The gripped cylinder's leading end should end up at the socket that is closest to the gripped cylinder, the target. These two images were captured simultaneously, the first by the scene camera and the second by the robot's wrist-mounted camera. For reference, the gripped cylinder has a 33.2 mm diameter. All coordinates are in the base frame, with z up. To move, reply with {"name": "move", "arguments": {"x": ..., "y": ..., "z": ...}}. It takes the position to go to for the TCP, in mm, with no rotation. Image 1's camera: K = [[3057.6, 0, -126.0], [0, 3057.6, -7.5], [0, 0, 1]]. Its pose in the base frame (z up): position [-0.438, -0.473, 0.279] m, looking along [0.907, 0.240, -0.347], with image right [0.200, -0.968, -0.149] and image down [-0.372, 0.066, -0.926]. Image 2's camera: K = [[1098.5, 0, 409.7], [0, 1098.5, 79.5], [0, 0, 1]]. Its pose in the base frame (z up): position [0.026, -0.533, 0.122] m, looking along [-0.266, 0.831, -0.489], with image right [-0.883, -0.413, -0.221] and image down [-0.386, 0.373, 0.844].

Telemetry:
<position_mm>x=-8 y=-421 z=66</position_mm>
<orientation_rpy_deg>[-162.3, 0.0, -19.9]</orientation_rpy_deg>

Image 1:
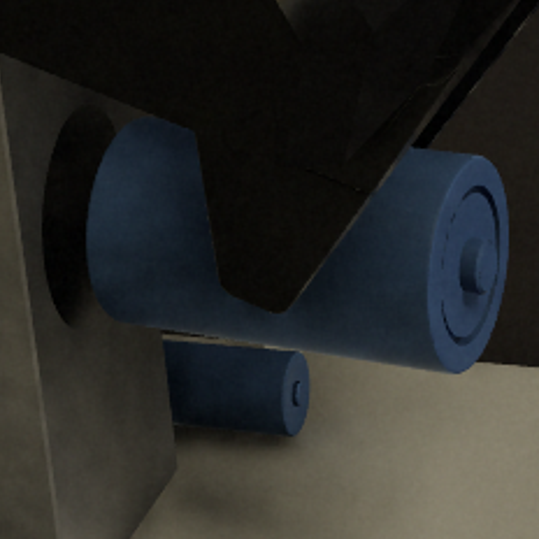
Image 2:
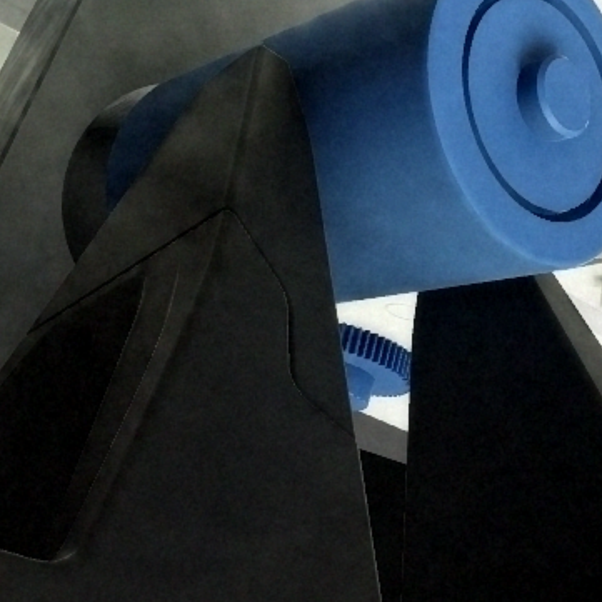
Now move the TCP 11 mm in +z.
{"name": "move", "arguments": {"x": -8, "y": -421, "z": 77}}
